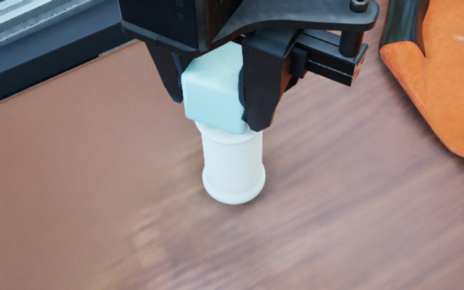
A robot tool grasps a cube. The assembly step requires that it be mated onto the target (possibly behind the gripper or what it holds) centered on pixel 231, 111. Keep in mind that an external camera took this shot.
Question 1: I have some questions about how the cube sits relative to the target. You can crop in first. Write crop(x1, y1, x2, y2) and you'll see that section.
crop(130, 30, 290, 190)
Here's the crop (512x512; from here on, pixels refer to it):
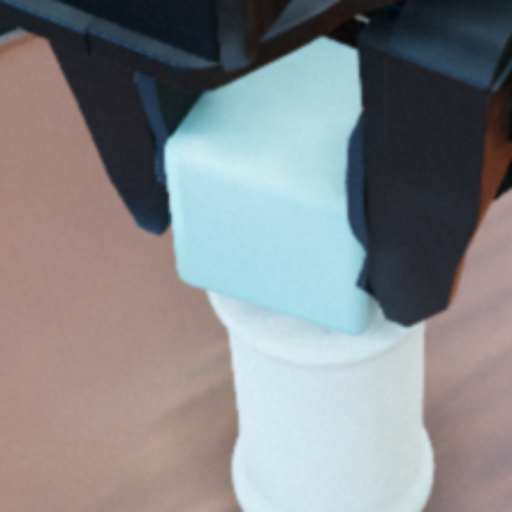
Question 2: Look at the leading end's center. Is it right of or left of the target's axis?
left
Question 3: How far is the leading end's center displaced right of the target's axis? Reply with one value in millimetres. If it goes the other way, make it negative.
-1.9
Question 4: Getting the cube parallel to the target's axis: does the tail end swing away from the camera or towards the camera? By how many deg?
towards, 1°
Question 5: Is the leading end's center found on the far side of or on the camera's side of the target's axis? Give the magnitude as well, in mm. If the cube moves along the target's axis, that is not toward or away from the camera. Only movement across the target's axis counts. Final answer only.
far side, 1.6 mm
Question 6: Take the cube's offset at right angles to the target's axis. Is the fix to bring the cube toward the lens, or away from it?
Toward the lens, 1.6 mm.
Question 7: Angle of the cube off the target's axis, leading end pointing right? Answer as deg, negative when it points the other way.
-1
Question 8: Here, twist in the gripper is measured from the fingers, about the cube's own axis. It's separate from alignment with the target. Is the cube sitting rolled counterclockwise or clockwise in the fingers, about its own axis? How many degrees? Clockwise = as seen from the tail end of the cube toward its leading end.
counterclockwise, 6°
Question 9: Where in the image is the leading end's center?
(307,241)
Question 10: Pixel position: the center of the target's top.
(323,260)
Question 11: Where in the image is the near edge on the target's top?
(329,359)
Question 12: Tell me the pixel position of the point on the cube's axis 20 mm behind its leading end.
(304,131)
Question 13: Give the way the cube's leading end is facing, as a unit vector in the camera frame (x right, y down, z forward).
[0.01, 0.58, 0.81]
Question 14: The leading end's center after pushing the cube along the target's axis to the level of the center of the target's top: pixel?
(307,251)
